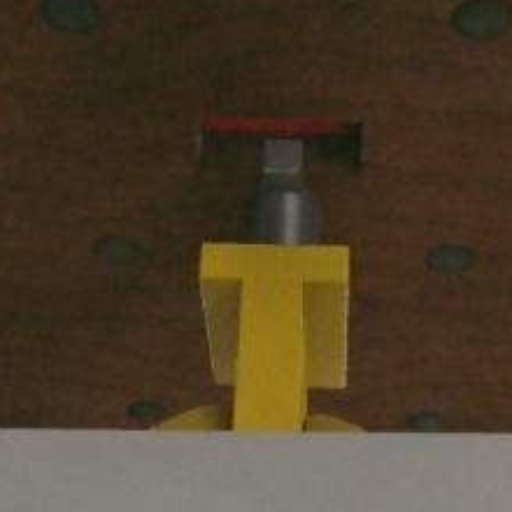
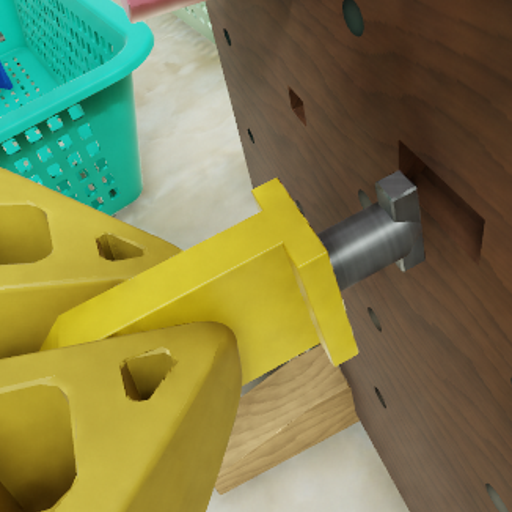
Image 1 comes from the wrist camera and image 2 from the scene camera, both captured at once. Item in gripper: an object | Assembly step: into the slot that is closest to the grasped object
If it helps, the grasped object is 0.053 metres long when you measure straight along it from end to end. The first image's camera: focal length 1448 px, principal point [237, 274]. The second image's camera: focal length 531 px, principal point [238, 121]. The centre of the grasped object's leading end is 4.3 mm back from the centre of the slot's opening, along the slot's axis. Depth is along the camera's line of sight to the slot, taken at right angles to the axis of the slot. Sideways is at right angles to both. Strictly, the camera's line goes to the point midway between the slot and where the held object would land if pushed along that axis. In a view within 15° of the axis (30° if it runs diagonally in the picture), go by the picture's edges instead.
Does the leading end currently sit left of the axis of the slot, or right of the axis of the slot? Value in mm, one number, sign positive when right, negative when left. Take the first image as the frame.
0.8
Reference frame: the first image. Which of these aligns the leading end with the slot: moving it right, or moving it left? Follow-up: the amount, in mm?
left, 0.8 mm
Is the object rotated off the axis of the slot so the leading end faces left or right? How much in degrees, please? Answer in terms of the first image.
left, 1 degree
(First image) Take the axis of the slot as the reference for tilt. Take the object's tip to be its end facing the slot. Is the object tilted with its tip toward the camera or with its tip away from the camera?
It's tilted 5° with its tip toward the camera.
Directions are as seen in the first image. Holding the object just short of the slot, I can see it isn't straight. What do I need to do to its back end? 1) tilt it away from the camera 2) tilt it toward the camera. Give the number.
2
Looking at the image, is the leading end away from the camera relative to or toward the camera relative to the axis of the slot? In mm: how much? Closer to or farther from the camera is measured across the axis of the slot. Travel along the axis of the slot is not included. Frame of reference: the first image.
away, 0.4 mm
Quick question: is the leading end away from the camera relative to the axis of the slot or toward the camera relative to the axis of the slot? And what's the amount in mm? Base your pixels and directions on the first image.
away, 0.4 mm
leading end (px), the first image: [284, 180]
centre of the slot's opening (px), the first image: [278, 146]
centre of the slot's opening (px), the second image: [437, 198]
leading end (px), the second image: [413, 216]
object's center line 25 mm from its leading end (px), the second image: [251, 303]
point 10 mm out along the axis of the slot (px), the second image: [374, 227]
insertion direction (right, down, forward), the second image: [0.92, -0.36, 0.17]
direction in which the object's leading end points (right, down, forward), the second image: [0.89, -0.44, 0.11]
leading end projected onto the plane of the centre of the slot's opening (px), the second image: [440, 204]
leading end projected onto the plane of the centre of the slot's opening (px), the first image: [285, 149]
